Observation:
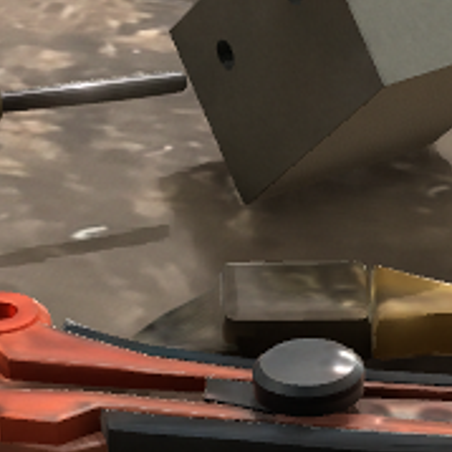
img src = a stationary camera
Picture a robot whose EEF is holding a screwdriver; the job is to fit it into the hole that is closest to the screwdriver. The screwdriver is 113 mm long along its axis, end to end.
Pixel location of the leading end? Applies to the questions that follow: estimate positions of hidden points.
[185, 80]
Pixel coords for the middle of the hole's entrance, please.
[225, 54]
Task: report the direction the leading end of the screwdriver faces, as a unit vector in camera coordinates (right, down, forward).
[0.91, -0.12, 0.39]
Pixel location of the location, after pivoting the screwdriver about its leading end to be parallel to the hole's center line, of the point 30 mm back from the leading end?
[52, 122]
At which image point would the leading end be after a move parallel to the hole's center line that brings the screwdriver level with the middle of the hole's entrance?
[218, 70]
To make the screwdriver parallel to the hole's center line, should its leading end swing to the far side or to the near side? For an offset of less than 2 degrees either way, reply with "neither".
Far side
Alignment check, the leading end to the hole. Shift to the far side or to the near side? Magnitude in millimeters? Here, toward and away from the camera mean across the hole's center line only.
Near side, 5 mm
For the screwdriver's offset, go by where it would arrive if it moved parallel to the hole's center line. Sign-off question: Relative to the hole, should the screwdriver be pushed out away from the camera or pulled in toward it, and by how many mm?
In toward the camera, 5 mm
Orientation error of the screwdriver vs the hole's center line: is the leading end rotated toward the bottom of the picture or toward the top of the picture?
Down
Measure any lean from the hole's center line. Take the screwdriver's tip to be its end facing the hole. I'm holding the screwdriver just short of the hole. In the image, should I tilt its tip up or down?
Up
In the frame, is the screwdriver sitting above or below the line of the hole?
Below
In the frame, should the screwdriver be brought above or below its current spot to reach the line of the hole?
Above
